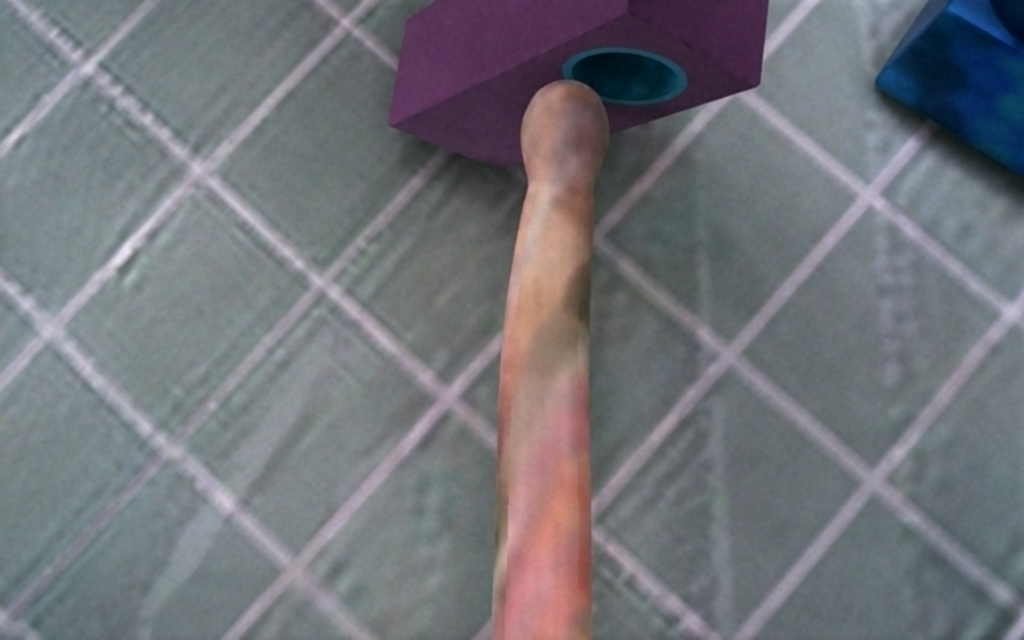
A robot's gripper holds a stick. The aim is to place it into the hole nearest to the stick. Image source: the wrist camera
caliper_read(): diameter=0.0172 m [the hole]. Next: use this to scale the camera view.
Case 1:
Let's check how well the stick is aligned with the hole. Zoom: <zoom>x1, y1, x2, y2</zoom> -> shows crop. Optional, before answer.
<zoom>310, 10, 820, 520</zoom>
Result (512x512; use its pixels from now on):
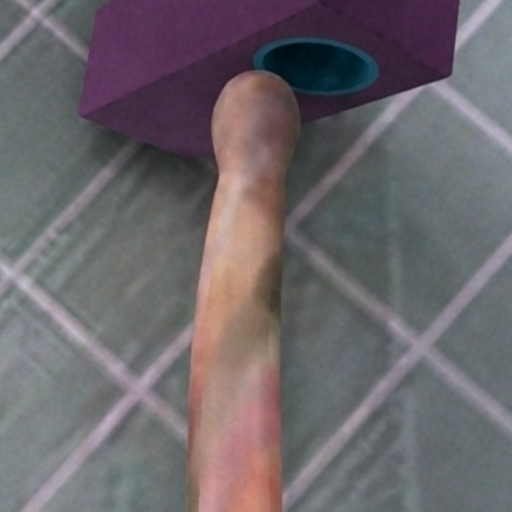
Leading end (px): (257, 74)
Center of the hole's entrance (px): (315, 68)
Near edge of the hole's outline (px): (320, 42)
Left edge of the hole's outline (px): (262, 61)
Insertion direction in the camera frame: [0.14, -0.98, 0.16]
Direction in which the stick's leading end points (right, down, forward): [0.03, -0.98, 0.19]
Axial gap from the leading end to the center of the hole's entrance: 2 mm
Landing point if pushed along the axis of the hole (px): (259, 62)
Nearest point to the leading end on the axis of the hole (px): (313, 80)
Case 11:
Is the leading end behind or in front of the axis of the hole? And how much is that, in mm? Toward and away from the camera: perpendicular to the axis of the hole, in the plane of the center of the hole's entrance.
0 mm
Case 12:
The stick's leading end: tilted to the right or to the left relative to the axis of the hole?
Left
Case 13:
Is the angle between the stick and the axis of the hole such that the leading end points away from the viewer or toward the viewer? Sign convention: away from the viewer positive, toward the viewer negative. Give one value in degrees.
+2
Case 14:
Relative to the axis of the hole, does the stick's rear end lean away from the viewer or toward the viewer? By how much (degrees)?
Toward, 2°
